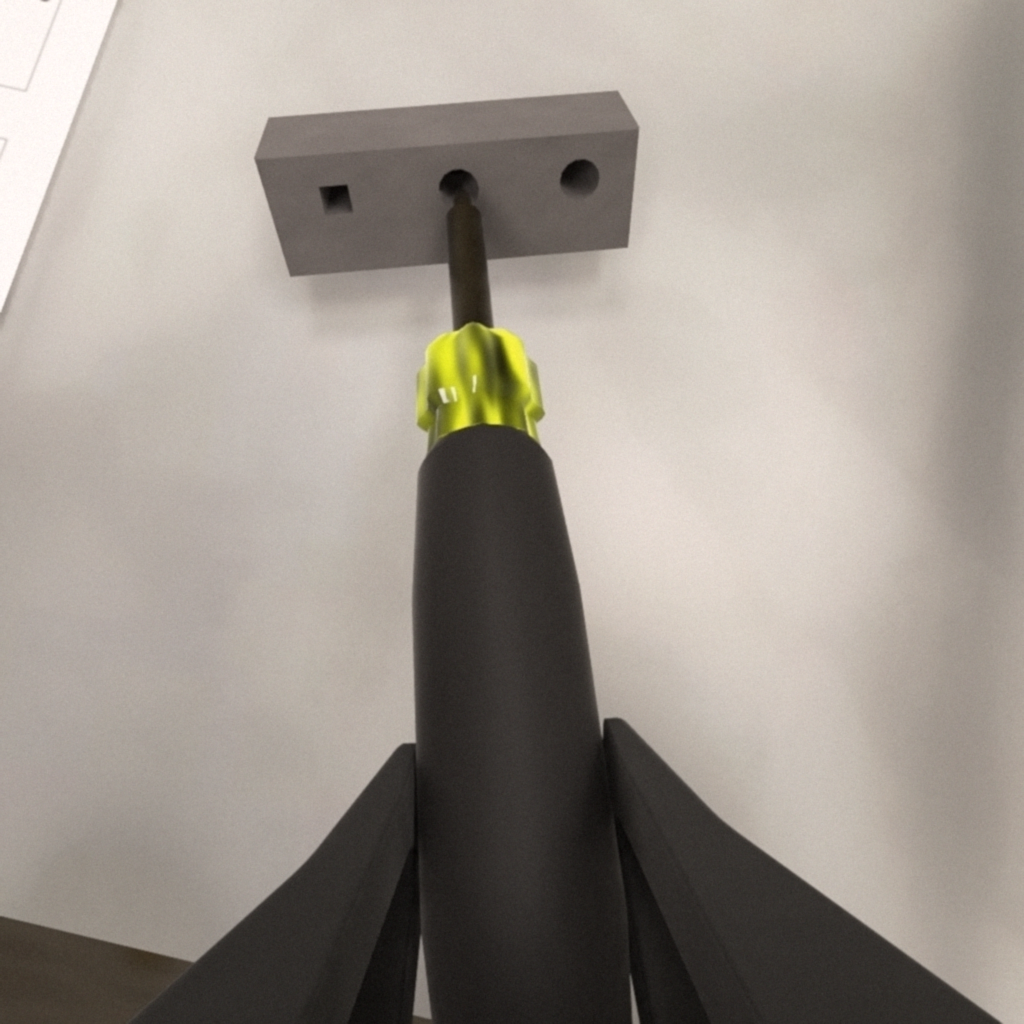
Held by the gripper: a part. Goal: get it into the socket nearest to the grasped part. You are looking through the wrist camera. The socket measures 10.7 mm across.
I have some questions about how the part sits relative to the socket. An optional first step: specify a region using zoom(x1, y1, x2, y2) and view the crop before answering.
zoom(370, 110, 520, 260)
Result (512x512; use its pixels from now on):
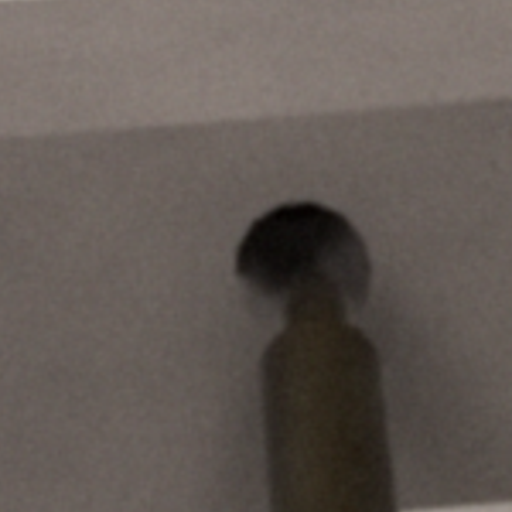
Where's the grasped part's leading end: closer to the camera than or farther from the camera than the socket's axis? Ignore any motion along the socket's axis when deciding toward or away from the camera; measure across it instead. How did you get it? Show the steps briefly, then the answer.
Leading end at (310, 249), socket at (303, 272)
Gap along the axis ≈ 1.3 mm
Pushed straight in, it lands at (309, 242)
Its miss has a component of 29.4 px closer to the camera
Scale that way ≈ 13.32 px/mm
Offset = 29.4 / 13.32 = 2.2 mm
So: Closer
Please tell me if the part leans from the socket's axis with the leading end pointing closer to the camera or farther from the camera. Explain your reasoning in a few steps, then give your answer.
If it were straight, the part would be seen about 23° from end-on
It's seen about 33° from end-on
Its tail end leans 33 - 23 = 10° farther from the camera, so its leading end points closer to the camera
So: Closer
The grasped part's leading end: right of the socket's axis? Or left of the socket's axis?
Right
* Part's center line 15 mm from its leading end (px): (321, 375)
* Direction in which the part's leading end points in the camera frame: [-0.09, -0.85, 0.52]
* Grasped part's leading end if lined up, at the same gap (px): (303, 280)
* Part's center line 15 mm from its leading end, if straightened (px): (321, 340)
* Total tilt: 10 degrees
